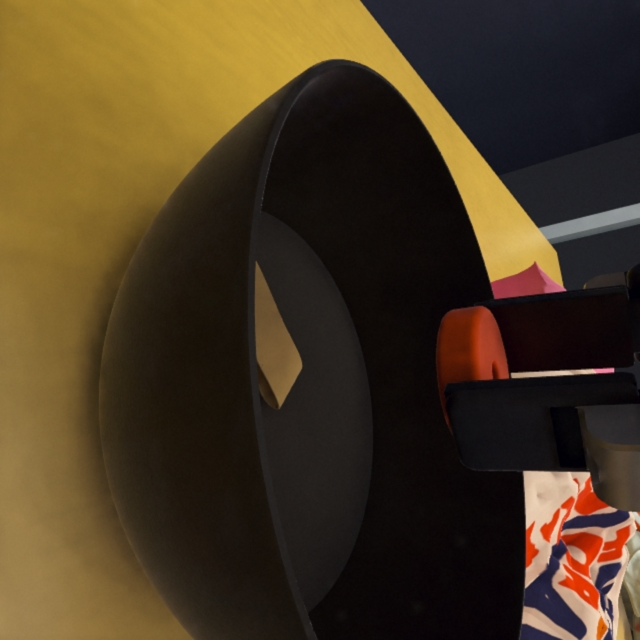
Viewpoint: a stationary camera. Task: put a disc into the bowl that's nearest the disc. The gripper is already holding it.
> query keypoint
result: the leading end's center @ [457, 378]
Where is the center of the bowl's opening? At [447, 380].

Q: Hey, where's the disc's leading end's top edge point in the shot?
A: [449, 311]

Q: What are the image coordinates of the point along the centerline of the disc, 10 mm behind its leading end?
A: [495, 375]

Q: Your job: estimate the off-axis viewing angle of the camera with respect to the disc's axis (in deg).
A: 74

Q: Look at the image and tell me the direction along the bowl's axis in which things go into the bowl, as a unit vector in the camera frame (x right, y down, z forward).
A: [-0.85, 0.18, 0.50]

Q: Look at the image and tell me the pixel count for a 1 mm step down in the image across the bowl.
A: 3.7

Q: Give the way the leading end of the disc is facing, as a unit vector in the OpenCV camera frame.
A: [-0.86, 0.13, 0.49]

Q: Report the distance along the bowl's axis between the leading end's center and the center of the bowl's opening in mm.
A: 3 mm

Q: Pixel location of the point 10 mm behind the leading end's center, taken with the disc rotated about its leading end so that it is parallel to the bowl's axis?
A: [495, 373]

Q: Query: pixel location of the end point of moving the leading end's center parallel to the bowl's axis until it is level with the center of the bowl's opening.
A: [446, 379]

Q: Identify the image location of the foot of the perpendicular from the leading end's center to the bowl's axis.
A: [457, 378]

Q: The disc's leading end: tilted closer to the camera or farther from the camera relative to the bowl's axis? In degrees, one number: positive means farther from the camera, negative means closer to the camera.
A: -1

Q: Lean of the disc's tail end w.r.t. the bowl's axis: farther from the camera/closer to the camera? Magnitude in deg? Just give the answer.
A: 1 deg farther

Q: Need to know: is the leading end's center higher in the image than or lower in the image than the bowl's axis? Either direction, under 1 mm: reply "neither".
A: neither

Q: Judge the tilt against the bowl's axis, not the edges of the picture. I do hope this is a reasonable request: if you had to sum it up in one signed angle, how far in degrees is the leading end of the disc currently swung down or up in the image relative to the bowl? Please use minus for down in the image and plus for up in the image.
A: +3°
